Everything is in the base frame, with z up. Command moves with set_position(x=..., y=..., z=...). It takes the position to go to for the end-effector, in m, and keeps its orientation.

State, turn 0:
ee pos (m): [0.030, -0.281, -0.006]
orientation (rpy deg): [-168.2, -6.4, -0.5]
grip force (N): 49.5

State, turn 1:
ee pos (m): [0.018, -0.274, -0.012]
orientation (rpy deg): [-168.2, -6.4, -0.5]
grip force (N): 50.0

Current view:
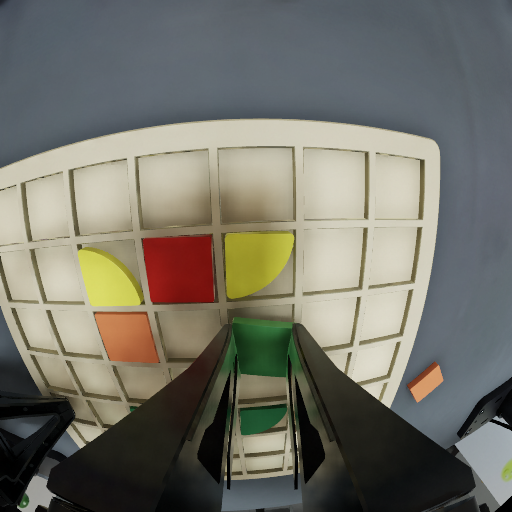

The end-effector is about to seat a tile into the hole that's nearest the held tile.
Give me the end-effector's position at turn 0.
[0.030, -0.281, -0.006]
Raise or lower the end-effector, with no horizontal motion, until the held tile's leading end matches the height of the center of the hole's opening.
set_position(x=0.018, y=-0.274, z=-0.015)
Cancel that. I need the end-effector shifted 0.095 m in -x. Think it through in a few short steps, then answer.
Now at [0.018, -0.274, -0.012]
Move by [-0.095, 0.000, 0.000]
x: 0.018 - 0.095 = -0.077
y: -0.274 + 0.000 = -0.274
z: -0.012 + 0.000 = -0.012
So: set_position(x=-0.077, y=-0.274, z=-0.012)
